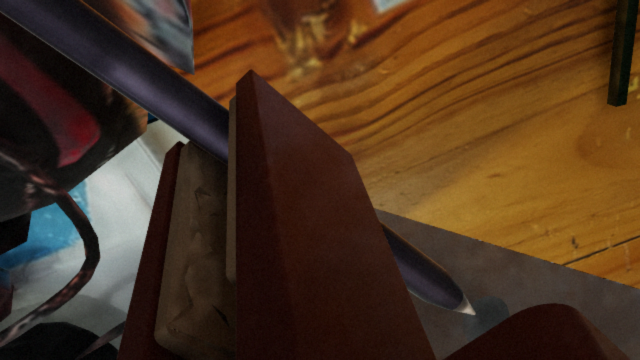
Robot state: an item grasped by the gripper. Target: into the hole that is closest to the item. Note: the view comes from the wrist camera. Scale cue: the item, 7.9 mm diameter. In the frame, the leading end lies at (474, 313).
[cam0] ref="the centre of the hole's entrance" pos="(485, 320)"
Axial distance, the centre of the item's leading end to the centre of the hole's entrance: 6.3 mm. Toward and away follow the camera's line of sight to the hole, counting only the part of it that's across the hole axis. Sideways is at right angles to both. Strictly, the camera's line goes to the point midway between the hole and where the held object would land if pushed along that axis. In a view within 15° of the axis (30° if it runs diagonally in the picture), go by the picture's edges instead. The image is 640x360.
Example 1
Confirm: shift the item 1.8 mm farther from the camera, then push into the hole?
No. Tilt the item's rear end 2° up in the image and 4° farther from the camera, pivoting on its leading end. Then make that move, and slide it straight in.
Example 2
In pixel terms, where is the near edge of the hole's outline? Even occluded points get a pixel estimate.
(502, 334)
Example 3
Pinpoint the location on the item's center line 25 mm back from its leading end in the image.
(408, 266)
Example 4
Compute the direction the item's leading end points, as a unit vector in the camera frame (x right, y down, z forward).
[0.68, 0.50, 0.54]
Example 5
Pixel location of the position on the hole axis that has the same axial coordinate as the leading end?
(470, 308)
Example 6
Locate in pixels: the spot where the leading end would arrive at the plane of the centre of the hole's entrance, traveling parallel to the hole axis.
(489, 325)
